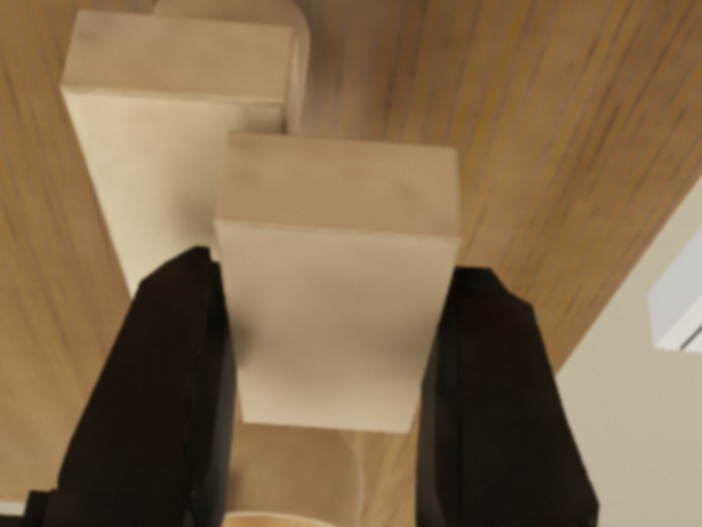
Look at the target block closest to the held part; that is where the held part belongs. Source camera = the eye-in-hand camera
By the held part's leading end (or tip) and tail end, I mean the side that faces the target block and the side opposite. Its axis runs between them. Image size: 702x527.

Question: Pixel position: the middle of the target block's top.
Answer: (197,229)
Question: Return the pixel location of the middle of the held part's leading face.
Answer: (334,268)
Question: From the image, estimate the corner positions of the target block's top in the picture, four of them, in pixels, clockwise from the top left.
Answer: (50,85), (290,99), (298,327), (135,316)
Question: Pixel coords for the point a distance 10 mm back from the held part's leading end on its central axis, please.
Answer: (331,324)
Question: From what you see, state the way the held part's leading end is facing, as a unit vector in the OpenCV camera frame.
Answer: [0.08, -0.86, 0.50]
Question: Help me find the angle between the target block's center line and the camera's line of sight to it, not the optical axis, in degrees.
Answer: 57
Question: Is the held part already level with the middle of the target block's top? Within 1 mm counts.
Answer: No
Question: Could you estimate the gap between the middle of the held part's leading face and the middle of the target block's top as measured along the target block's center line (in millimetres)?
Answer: 4.3
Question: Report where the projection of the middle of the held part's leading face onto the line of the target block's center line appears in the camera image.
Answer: (193,252)
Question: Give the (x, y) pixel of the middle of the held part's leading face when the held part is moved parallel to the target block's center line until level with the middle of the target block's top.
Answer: (336,245)
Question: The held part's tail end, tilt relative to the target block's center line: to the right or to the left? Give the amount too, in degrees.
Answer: 1° right
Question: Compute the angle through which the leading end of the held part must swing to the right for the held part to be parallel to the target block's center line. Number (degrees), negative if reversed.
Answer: 1
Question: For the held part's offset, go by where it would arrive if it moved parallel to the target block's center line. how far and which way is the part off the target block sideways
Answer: 22.2 mm right
